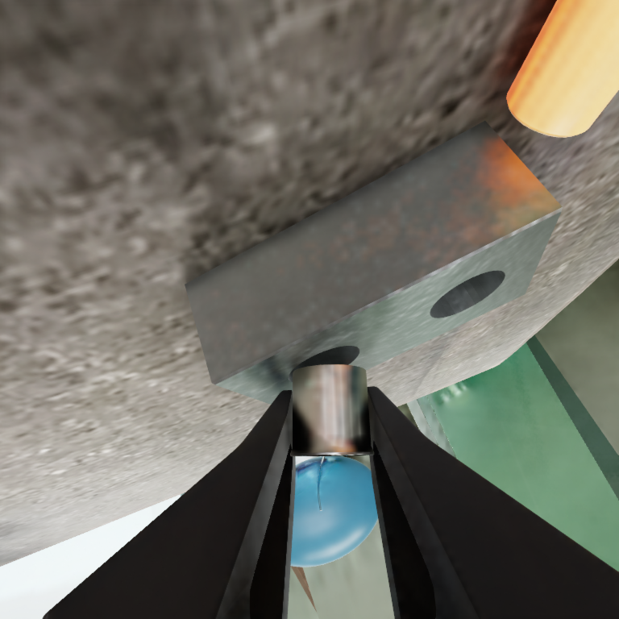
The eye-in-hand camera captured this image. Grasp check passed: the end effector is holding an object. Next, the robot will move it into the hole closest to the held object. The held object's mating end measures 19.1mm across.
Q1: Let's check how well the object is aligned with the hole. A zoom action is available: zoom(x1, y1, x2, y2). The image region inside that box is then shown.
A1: zoom(220, 280, 440, 500)
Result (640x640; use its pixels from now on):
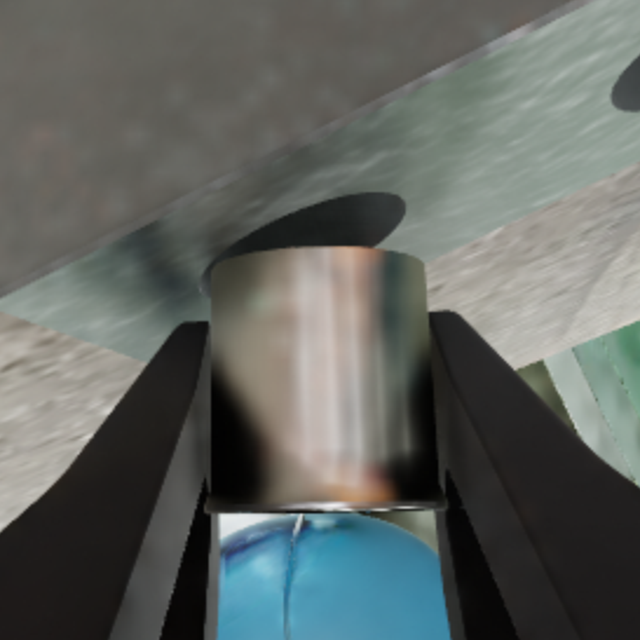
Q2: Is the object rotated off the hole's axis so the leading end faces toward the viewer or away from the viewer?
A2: toward
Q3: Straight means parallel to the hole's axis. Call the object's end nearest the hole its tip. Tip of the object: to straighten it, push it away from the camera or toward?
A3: Away
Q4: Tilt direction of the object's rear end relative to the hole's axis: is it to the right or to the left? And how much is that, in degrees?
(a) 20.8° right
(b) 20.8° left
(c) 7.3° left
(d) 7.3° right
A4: b
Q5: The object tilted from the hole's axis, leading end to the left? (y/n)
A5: no
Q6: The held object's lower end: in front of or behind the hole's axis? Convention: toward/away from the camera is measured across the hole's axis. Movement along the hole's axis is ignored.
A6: in front
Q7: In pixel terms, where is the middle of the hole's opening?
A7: (303, 249)
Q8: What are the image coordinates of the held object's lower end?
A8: (317, 269)
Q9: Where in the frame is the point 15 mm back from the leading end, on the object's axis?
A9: (323, 444)
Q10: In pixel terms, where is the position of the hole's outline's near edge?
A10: (288, 213)
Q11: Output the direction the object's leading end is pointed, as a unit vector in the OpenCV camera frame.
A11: [-0.02, -0.94, 0.35]
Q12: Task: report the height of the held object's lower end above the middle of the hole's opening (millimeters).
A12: 3.8
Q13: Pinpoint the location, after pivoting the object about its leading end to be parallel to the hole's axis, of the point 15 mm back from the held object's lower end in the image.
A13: (385, 428)
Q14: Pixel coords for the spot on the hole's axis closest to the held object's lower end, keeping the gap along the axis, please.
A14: (319, 285)
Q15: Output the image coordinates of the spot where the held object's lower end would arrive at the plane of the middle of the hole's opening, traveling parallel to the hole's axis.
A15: (301, 232)
